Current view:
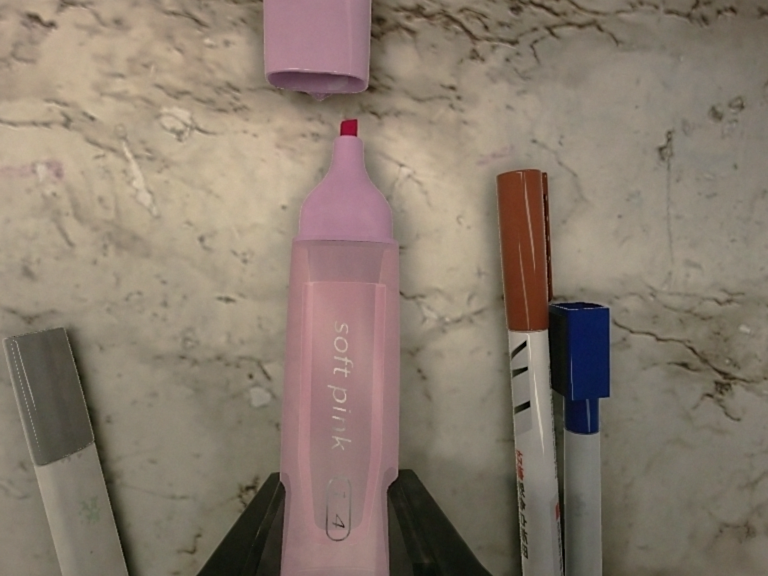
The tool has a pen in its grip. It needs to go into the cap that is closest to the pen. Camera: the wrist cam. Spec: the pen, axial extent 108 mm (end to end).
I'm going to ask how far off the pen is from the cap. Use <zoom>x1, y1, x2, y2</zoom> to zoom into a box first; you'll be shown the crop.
<zoom>210, 10, 470, 270</zoom>
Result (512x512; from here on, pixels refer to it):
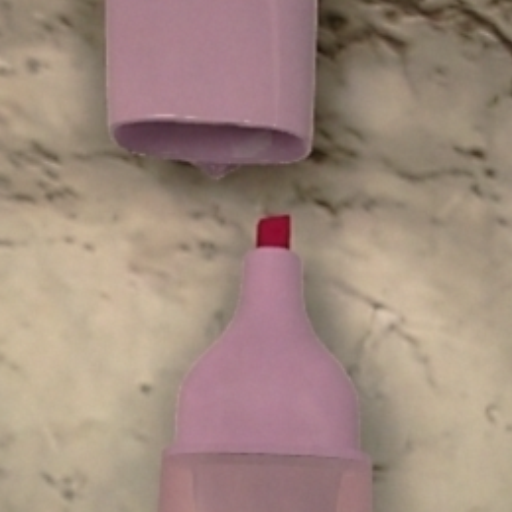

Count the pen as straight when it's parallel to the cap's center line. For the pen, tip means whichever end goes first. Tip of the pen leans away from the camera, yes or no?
Yes

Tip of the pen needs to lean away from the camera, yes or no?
No

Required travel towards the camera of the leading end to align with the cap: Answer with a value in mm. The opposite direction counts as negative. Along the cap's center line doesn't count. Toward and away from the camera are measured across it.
1.8

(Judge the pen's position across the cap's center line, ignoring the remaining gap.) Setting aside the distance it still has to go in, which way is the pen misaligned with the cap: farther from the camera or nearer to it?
Farther

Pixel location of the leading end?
(274, 213)

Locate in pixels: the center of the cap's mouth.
(212, 143)

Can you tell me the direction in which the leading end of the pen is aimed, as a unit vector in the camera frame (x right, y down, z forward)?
[0.02, -1.00, 0.10]

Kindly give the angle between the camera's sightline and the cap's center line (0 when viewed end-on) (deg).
73

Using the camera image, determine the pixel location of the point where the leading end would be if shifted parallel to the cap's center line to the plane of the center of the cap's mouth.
(275, 152)

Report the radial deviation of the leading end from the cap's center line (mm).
7.7
